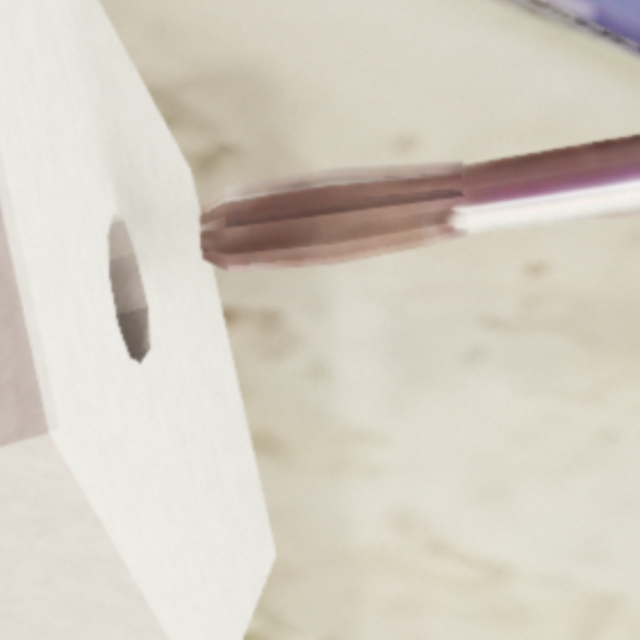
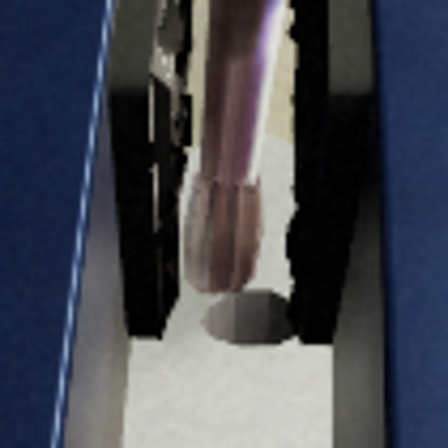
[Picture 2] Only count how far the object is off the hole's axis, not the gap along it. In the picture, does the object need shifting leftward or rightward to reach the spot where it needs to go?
It needs shifting rightward.

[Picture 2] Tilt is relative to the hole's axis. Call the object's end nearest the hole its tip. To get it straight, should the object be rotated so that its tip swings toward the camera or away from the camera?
Away from the camera

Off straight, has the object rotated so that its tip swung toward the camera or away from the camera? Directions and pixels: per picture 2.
Toward the camera
